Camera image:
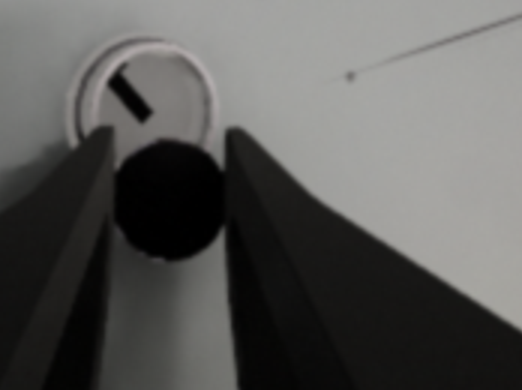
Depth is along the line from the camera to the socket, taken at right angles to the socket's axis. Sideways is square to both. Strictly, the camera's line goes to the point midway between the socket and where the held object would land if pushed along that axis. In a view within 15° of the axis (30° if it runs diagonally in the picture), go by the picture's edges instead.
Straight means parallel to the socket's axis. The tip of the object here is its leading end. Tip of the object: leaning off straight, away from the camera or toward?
Away

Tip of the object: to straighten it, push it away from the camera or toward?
Toward

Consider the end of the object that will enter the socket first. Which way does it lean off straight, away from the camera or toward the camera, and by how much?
Away from the camera, 25°

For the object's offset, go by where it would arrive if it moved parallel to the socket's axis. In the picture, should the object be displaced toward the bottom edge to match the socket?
No

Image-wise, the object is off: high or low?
Low
